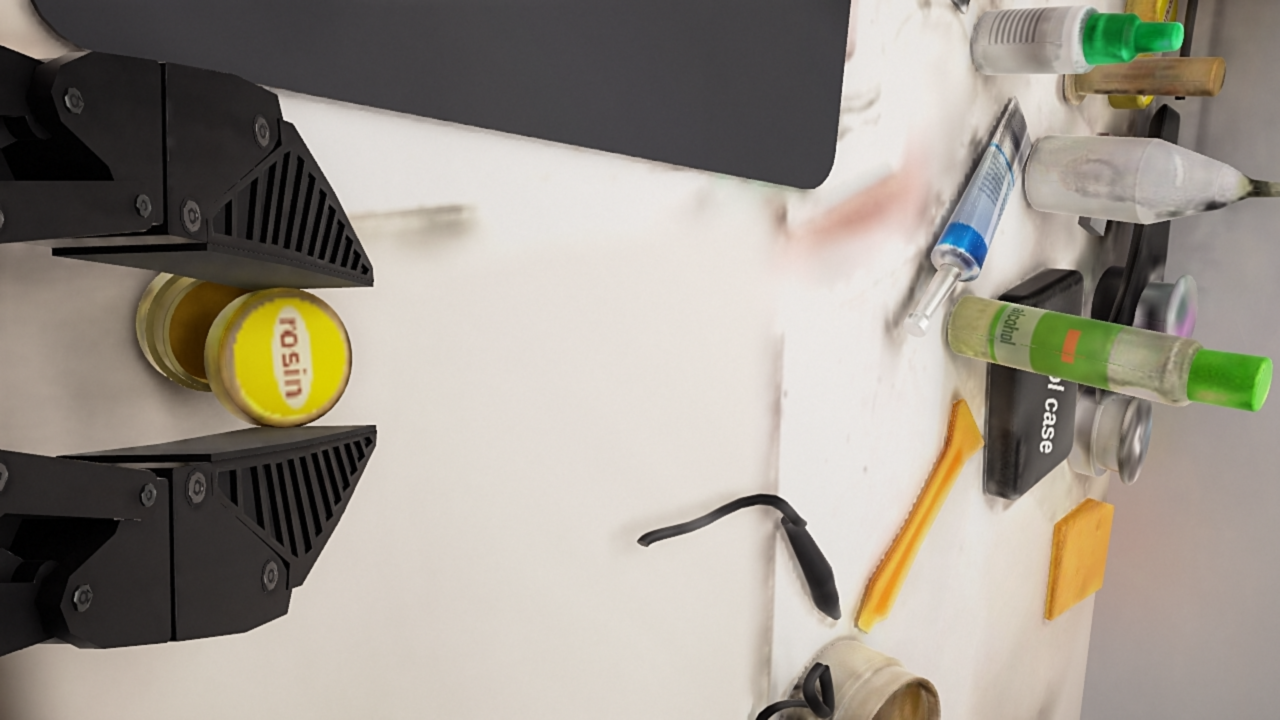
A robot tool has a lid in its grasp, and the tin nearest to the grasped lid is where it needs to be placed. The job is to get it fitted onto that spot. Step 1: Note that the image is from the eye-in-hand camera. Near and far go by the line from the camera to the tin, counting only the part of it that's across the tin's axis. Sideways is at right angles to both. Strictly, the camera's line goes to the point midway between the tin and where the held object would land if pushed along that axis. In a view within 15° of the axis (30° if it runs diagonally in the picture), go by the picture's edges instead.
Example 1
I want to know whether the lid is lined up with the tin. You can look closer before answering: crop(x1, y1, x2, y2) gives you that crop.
crop(80, 200, 430, 550)
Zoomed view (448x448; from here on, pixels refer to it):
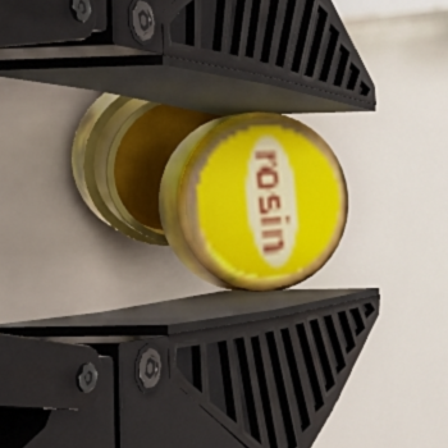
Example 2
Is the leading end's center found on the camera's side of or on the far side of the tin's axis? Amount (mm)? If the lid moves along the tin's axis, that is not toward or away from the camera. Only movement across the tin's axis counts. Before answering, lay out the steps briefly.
Leading end at [248, 202], tin at [189, 168]
Gap along the axis ≈ 10.8 mm
Pushed straight on, it lands at [223, 191]
Its miss has a component of 40.7 px away from the camera
Scale that way ≈ 5.65 px/mm
Offset = 40.7 / 5.65 = 7.2 mm
Answer: Far side, 7.2 mm
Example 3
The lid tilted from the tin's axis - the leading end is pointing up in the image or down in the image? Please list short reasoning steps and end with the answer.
Leading end at [248, 202]
10 mm back along its center line: [276, 201]
If it were straight, that would be at [272, 214]
The difference has a component of 13.4 px up in the image
At about 6.16 px/mm, that's 13.4 / 6.16 = 2.2 mm
Its rear end leans asin(2.2 / 10) = 13° that way, so its leading end points down in the image
Answer: Down
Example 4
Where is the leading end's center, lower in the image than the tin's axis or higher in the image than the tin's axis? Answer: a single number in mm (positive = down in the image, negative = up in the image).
1.0
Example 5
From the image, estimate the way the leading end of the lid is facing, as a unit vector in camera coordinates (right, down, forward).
[-0.73, 0.02, 0.68]
